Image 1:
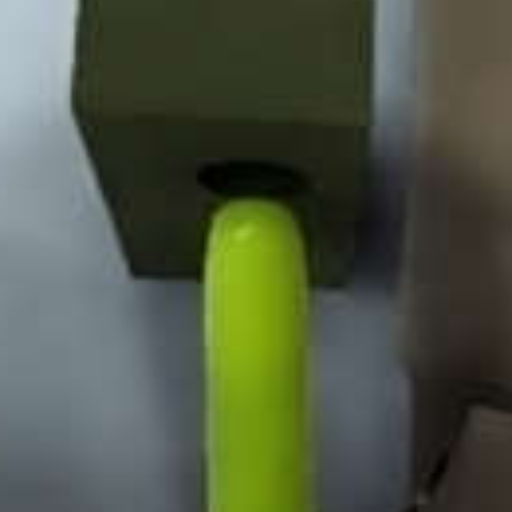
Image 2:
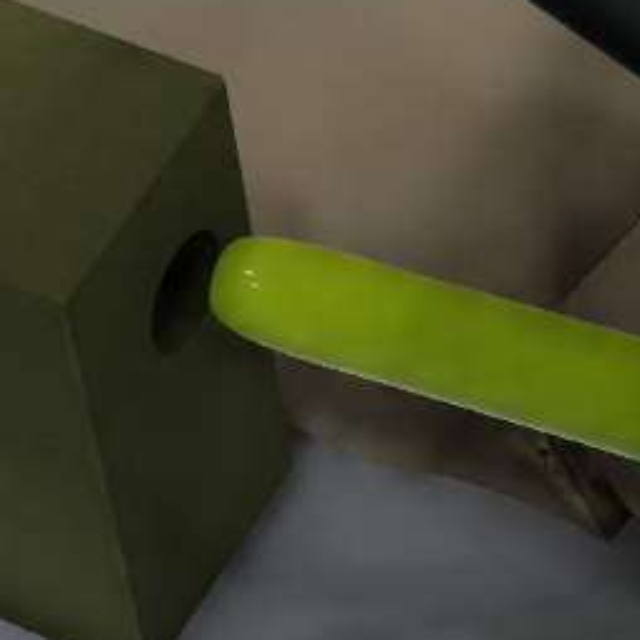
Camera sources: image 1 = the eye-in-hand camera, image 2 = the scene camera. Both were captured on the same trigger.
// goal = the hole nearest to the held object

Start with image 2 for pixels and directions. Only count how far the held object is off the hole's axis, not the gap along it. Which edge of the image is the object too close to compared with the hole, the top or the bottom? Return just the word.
top

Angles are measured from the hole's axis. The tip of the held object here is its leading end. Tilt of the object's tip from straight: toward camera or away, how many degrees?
Toward, 2°

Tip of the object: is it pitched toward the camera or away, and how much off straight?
Toward, 2°

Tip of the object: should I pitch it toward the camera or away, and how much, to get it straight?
Away, 2°

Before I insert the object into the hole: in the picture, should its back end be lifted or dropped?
Dropped

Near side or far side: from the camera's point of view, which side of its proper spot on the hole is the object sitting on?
Near side
